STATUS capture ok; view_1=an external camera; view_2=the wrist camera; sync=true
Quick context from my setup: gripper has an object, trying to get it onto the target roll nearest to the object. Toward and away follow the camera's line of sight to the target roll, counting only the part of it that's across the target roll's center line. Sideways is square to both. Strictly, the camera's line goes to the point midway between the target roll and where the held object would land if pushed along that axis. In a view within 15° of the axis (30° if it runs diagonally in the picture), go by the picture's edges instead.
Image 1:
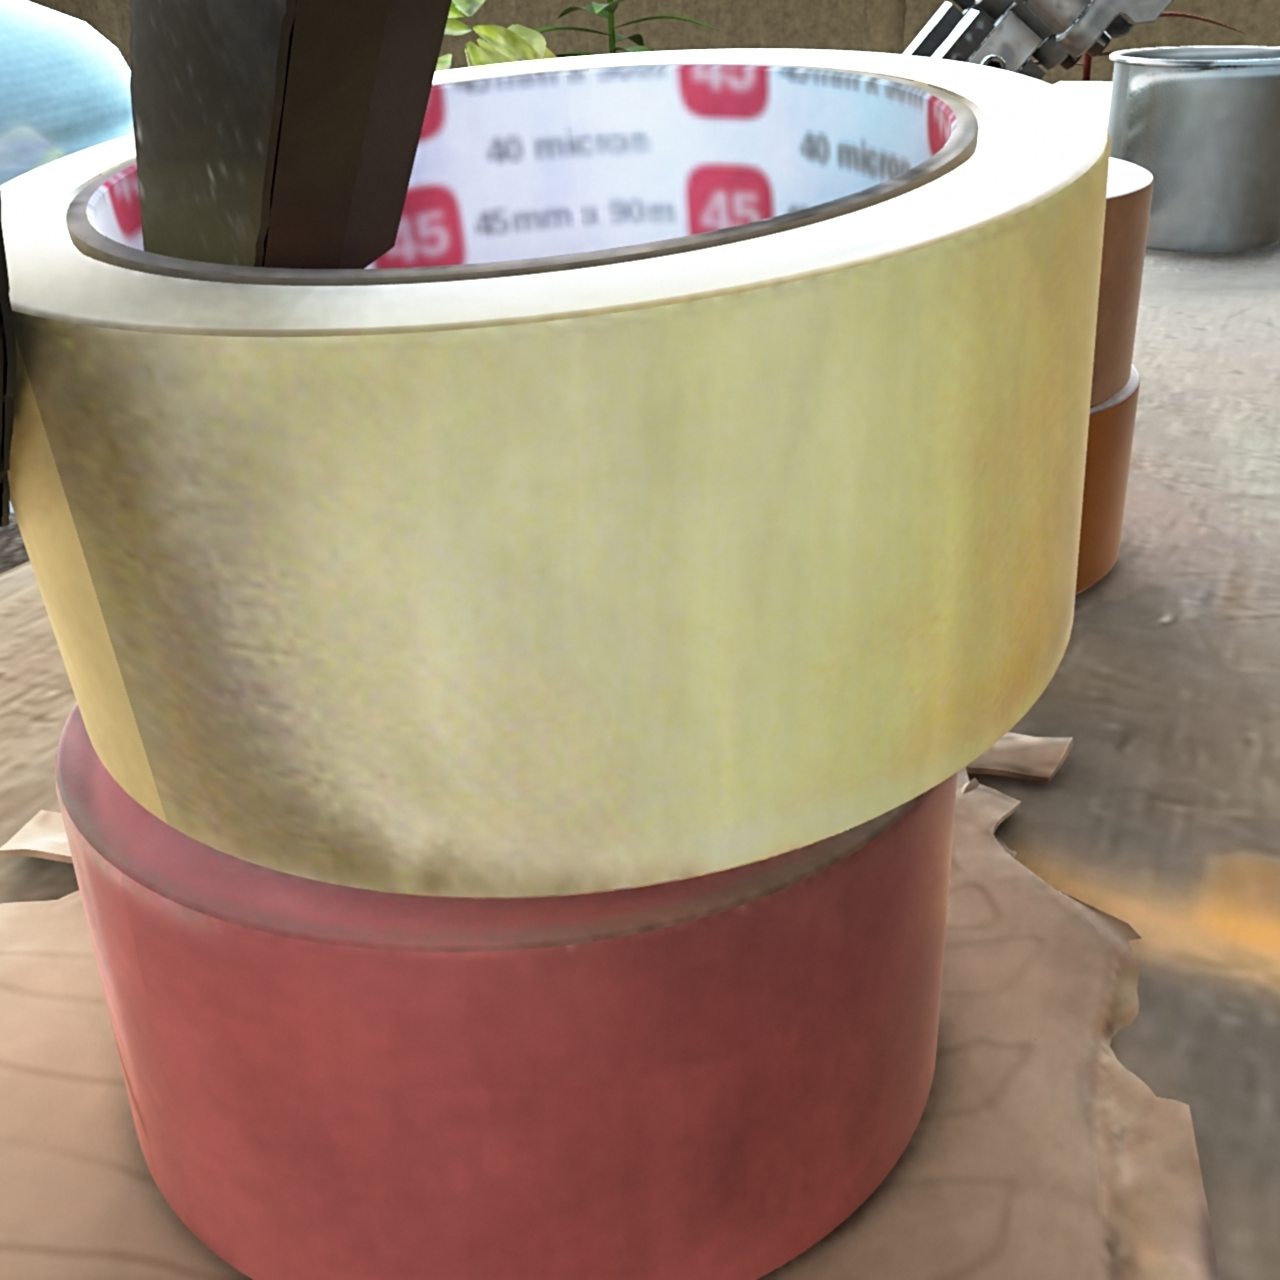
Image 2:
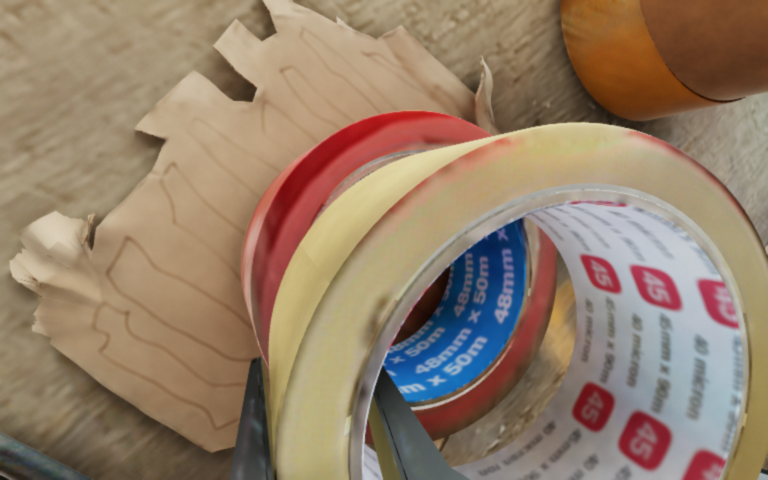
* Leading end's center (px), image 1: x=577, y=588
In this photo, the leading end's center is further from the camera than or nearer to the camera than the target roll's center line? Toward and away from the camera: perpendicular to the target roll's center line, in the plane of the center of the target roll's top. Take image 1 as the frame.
Nearer
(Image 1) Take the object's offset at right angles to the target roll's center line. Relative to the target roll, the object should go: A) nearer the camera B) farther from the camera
B
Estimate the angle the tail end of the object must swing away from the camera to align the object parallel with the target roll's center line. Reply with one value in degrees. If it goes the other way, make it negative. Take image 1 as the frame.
4.5
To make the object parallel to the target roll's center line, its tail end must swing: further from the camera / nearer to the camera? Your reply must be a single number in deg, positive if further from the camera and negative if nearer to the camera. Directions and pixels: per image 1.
4.5
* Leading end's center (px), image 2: x=459, y=336
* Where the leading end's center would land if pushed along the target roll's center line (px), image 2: x=433, y=323
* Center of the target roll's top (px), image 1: x=515, y=675
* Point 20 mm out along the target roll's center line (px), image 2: x=461, y=293
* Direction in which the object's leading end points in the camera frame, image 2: [-0.28, -0.11, 0.95]
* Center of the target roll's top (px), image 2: x=426, y=281
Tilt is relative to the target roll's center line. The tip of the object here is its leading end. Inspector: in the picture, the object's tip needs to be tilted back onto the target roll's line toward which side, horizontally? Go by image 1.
Left
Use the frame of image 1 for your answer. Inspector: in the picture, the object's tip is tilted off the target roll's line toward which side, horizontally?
Right
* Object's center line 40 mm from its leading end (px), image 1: x=531, y=206
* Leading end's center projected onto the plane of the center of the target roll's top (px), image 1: x=583, y=715
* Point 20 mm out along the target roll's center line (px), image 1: x=503, y=514
